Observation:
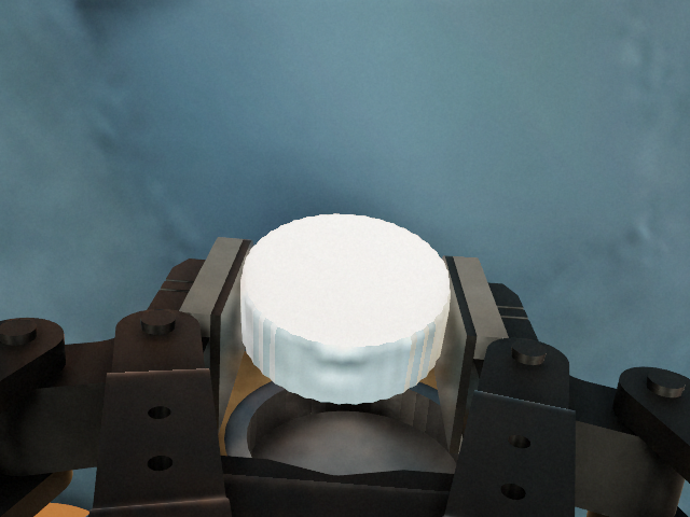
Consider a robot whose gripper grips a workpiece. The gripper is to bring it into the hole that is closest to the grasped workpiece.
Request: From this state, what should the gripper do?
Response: Tilt the workpiece's rear end 16° further from the camera, pivoting on its leading end. Move the workpiece 4.8 mm to the right and 8.7 mm nearer to the camera. Then push it straight in.
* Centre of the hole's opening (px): x=358, y=435
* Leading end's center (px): x=342, y=328
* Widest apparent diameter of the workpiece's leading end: 202 px
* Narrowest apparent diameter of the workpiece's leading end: 140 px
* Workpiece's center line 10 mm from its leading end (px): x=345, y=289
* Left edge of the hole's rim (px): x=247, y=425
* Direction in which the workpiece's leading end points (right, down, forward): [-0.06, 0.78, 0.62]
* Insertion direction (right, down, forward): [-0.07, 0.92, 0.38]
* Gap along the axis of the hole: 18.4 mm
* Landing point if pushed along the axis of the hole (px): x=335, y=408
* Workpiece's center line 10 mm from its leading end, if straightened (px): x=346, y=281
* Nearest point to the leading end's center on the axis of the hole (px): x=366, y=352
